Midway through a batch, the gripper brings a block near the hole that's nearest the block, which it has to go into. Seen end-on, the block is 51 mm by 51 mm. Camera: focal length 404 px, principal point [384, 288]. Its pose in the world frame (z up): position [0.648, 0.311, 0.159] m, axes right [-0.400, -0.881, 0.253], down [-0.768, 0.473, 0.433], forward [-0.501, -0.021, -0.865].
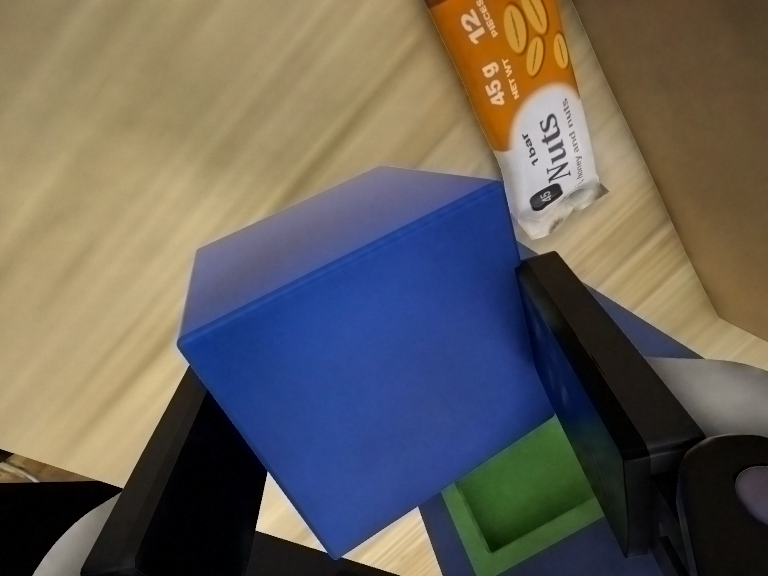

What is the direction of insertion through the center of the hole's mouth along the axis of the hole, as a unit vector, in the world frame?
[-1.00, 0.00, 0.00]
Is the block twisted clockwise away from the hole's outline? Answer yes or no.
No
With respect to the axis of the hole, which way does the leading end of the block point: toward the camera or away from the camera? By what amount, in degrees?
Toward, 4°
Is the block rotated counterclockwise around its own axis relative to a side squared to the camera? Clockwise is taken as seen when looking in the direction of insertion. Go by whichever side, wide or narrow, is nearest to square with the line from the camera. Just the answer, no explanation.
Yes
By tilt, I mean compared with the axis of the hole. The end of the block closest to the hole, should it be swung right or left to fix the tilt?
It should be swung right.
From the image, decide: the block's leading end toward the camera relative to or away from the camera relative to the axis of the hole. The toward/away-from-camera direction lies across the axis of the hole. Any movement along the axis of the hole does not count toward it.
Toward
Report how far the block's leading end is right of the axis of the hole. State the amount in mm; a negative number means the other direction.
-30.6
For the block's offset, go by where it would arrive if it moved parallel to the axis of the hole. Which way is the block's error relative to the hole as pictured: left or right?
Left
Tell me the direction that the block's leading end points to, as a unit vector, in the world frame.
[-0.99, 0.08, 0.07]
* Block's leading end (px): [400, 409]
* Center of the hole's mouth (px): [528, 407]
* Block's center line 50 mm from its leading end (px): [316, 226]
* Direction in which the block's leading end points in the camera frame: [0.34, 0.83, 0.44]
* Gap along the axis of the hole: 25.5 mm
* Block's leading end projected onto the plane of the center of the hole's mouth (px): [435, 465]
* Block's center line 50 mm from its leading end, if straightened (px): [297, 241]
